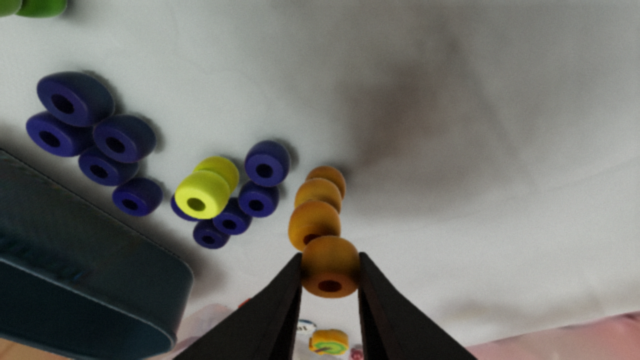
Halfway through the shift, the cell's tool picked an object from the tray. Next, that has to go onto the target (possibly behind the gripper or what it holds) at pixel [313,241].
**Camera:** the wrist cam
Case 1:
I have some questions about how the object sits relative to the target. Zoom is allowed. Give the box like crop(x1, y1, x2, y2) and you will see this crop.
crop(260, 160, 410, 310)
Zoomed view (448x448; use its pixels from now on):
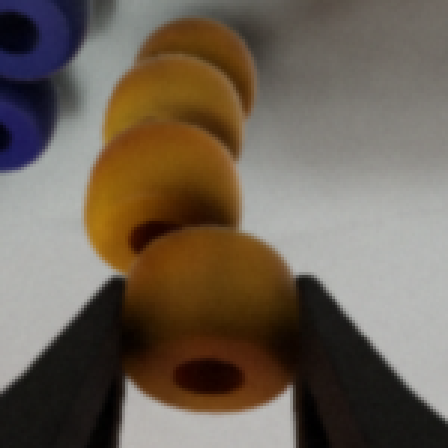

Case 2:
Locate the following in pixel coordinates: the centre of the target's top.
(160, 242)

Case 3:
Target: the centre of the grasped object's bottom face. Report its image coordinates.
(211, 268)

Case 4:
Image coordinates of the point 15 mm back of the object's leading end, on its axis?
(209, 355)

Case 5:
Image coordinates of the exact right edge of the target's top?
(233, 246)

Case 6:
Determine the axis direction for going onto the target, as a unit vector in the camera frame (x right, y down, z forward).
[0.05, -0.57, 0.82]

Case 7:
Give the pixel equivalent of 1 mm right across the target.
5.8

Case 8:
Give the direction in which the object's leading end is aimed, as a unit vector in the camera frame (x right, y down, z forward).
[0.06, -0.62, 0.79]

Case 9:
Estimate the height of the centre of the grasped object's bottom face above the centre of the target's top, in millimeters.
4 mm

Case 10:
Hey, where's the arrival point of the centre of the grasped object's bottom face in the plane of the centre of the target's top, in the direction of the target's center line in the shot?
(211, 251)

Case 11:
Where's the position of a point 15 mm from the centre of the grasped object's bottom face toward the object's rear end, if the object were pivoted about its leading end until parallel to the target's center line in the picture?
(210, 352)

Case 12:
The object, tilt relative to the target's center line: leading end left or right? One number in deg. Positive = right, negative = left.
0

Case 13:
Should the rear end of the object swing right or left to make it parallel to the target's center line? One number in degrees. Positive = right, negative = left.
0

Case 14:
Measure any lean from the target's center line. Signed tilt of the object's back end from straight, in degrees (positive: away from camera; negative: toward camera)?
+3°
